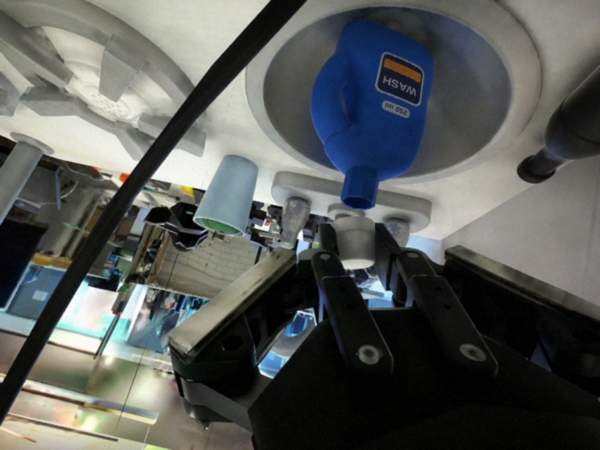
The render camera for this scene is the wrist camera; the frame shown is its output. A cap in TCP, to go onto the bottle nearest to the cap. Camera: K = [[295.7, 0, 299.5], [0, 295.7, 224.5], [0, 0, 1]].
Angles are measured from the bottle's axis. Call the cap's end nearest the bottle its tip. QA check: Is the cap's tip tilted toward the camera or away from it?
The tip is tilted 4° away from the camera.
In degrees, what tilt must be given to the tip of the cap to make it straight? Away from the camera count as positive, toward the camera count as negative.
-4°
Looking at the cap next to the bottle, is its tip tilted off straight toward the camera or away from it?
Its tip is tilted off away from the camera.
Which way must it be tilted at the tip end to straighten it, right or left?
right
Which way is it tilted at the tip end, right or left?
left
